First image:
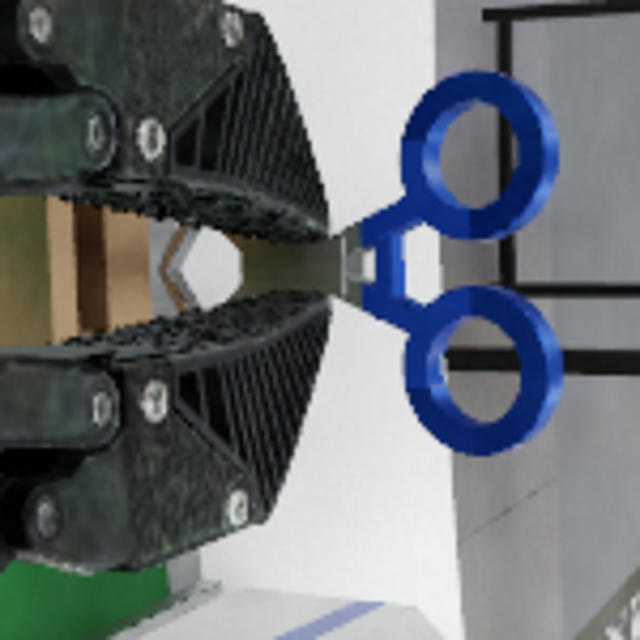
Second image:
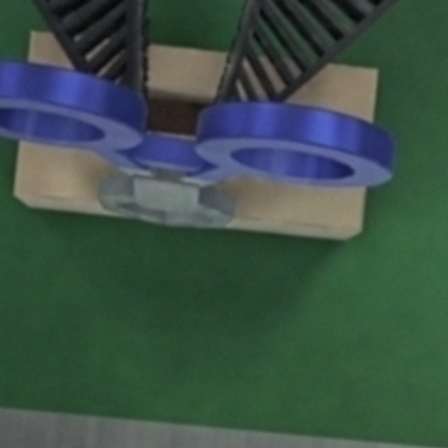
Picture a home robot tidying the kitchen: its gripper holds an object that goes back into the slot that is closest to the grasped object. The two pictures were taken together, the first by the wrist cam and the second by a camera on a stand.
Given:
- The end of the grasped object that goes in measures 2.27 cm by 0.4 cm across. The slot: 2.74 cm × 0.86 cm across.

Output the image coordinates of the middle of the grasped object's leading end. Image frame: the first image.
[164, 269]

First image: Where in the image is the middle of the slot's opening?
[90, 256]

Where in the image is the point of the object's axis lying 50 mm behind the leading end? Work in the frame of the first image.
[380, 265]

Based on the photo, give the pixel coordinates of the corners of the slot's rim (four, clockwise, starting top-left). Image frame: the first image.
[72, 179], [103, 179], [109, 332], [79, 337]

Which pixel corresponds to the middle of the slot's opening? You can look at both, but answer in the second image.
[196, 112]

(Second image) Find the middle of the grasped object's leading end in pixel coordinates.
[166, 214]

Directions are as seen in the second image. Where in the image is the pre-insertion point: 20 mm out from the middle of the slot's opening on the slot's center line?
[197, 97]

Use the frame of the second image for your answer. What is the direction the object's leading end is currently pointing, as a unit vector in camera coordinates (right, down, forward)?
[-0.08, 0.15, 0.99]

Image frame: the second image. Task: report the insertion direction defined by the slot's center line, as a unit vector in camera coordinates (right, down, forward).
[-0.06, 0.04, 1.00]

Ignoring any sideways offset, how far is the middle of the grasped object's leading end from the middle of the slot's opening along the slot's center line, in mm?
3 mm

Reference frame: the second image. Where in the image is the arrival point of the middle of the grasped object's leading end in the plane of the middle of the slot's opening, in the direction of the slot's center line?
[166, 215]

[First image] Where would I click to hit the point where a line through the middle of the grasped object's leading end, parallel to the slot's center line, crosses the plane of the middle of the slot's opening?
[153, 270]

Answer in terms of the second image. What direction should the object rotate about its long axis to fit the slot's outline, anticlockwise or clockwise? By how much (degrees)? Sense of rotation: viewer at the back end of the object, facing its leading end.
Anticlockwise, 3°

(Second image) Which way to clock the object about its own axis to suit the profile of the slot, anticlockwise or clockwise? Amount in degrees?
Anticlockwise, 3°

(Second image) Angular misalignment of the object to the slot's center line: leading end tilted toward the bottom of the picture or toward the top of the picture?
Down

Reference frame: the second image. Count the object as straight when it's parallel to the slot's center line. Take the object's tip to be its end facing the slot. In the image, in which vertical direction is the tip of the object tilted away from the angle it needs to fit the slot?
Down

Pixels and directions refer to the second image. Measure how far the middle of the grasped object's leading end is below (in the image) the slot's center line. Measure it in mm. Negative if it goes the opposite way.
18

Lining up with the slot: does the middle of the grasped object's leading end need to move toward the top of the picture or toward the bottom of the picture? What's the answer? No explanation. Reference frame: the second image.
Up

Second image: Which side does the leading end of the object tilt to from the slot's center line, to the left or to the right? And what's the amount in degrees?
Left, 1°

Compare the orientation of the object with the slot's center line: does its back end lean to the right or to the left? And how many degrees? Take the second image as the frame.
Right, 1°
